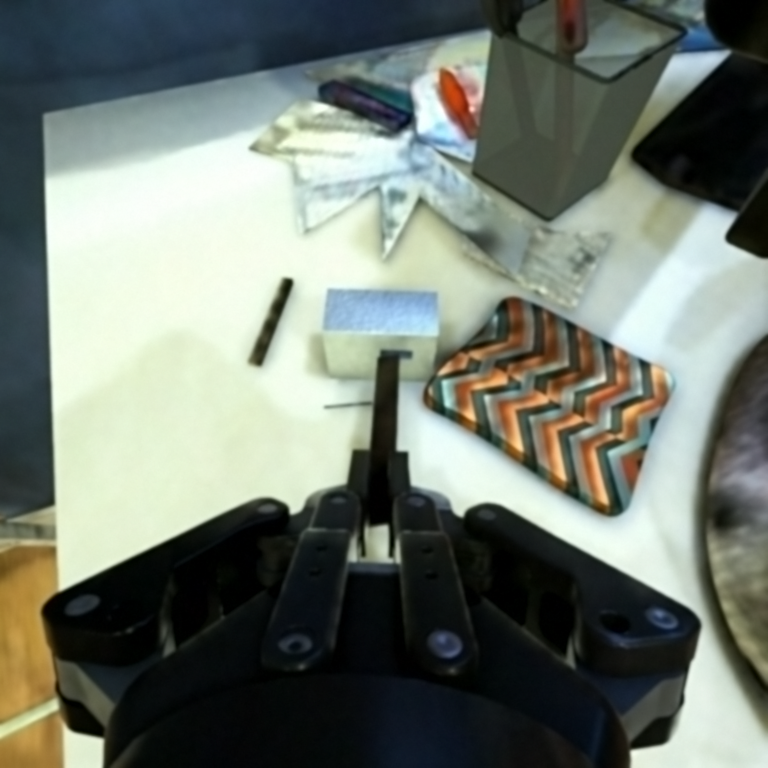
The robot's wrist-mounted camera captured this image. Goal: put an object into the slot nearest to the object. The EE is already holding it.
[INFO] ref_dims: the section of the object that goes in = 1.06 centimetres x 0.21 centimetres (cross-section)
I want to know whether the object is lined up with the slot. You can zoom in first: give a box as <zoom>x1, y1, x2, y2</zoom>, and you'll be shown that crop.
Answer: <zoom>330, 330, 450, 450</zoom>
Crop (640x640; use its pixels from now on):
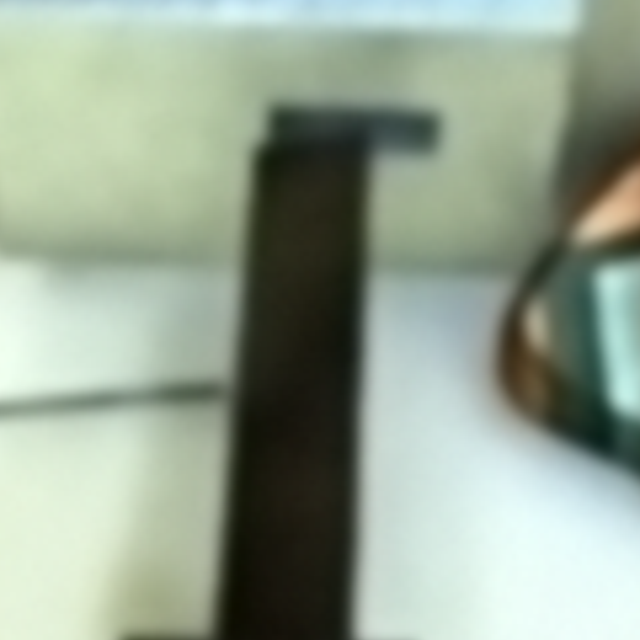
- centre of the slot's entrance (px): (353, 131)
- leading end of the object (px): (312, 143)
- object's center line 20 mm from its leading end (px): (304, 313)
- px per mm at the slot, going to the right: 10.9
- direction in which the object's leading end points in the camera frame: [0.04, -0.75, 0.66]
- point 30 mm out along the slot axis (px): (343, 421)
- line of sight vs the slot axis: 56°
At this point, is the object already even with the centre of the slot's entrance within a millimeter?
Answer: no
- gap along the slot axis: 4.9 mm
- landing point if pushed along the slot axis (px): (314, 98)
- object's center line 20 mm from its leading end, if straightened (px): (304, 339)
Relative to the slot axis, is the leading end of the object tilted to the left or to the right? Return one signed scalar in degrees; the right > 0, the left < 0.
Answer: 0
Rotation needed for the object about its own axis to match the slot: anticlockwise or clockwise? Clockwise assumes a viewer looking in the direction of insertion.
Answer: clockwise
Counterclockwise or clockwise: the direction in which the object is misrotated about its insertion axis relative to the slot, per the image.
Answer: counterclockwise
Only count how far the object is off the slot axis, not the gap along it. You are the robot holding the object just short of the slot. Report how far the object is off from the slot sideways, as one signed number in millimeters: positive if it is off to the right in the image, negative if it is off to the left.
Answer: -3.6 mm
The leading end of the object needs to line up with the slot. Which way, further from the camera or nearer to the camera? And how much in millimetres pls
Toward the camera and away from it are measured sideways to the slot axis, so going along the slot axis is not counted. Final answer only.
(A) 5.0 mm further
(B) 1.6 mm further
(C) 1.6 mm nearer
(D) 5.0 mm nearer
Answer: A
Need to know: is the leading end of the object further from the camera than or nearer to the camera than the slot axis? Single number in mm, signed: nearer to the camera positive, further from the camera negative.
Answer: 5.0
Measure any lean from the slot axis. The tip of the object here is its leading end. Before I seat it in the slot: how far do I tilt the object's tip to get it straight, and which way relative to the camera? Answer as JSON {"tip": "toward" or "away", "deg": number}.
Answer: {"tip": "toward", "deg": 11}
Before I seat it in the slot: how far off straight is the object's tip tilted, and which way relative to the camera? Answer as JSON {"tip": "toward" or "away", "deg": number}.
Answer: {"tip": "away", "deg": 11}
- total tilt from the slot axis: 11°
